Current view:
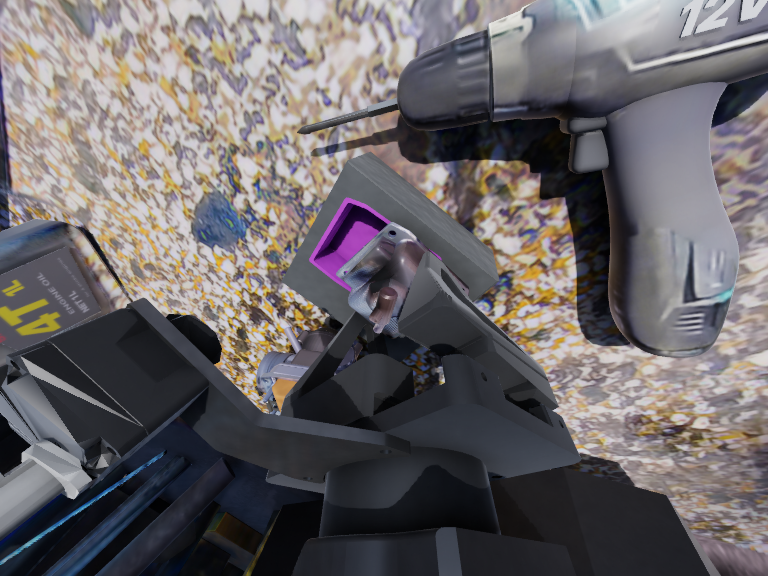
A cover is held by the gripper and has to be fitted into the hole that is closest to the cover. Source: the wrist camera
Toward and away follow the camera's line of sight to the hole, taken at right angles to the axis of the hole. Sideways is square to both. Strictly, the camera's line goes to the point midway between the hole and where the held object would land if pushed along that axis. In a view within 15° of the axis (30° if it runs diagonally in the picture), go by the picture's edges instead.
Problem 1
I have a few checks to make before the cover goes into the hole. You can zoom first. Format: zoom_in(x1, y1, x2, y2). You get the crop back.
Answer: zoom_in(280, 130, 650, 500)
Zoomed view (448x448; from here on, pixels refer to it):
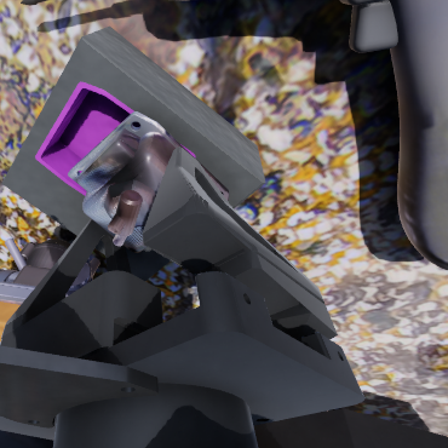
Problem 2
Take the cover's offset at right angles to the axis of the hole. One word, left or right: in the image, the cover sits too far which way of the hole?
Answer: right
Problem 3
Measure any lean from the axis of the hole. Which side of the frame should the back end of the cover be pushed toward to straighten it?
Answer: Left
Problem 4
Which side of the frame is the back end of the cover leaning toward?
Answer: Right
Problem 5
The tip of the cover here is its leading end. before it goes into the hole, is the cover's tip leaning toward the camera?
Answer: yes
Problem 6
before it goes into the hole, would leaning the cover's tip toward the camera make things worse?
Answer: yes
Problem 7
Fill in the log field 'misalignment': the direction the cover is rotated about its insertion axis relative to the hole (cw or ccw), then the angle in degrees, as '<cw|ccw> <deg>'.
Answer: cw 10
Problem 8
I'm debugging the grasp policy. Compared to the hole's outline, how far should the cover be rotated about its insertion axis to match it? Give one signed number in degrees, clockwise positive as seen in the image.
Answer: -10°
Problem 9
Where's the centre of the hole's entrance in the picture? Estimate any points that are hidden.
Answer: (111, 159)
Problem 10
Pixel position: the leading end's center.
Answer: (148, 181)
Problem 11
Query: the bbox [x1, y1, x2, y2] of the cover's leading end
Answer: [68, 101, 232, 242]
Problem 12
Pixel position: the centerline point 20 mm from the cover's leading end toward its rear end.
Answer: (143, 203)
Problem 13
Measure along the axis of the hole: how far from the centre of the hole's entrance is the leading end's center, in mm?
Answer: 9.1 mm
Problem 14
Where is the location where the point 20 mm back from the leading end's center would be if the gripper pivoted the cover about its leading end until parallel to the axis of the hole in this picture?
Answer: (141, 201)
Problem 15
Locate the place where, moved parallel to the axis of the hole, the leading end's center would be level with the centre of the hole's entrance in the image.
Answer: (151, 173)
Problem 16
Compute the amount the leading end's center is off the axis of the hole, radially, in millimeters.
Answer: 24.0 mm
